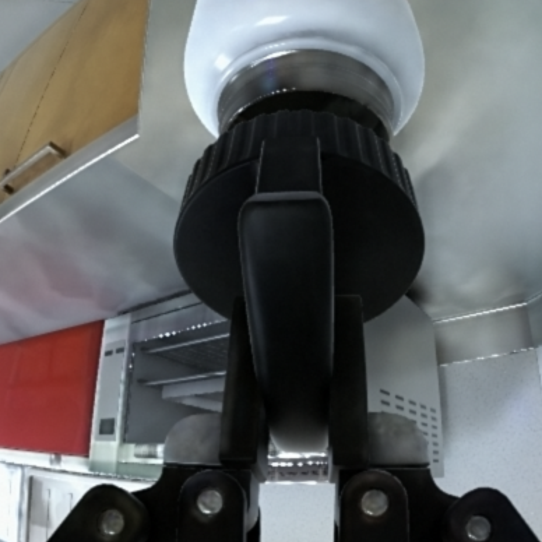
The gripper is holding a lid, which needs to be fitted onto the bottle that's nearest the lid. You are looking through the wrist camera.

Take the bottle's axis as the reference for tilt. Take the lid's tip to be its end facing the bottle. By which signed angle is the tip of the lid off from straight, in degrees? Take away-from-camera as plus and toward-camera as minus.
+18°

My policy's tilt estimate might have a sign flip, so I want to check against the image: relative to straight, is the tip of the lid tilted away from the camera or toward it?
The tip is tilted away from the camera.

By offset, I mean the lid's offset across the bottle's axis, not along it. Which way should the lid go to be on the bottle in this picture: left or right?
right

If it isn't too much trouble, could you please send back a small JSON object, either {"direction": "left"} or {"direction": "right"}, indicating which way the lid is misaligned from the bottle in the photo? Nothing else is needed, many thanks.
{"direction": "left"}
